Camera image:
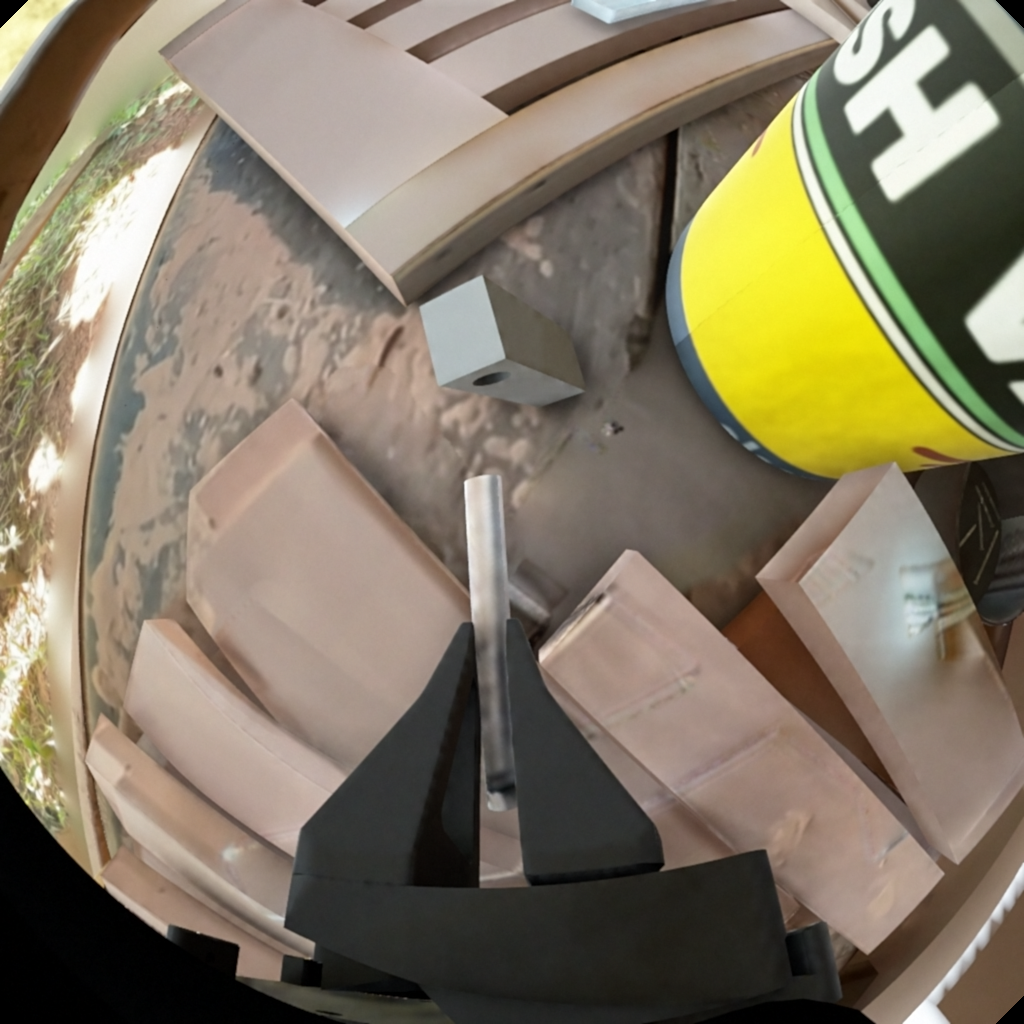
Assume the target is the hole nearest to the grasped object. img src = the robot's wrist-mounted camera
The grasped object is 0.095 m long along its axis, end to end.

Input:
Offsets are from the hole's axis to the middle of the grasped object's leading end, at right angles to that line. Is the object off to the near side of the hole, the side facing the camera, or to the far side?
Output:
near
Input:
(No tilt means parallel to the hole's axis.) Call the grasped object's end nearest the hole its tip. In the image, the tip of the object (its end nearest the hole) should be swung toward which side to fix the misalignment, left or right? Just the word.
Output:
left
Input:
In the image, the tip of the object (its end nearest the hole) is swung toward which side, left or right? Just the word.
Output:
right
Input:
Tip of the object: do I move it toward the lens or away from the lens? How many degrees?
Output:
Toward the lens, 12°
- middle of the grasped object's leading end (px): [482, 477]
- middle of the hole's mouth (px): [491, 378]
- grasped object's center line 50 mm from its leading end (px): [495, 654]
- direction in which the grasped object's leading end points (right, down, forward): [-0.07, -0.98, 0.20]
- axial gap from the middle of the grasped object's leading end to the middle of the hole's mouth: 0.0285 m
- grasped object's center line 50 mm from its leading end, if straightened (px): [526, 643]
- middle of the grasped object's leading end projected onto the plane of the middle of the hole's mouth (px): [459, 385]
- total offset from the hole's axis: 0.0101 m
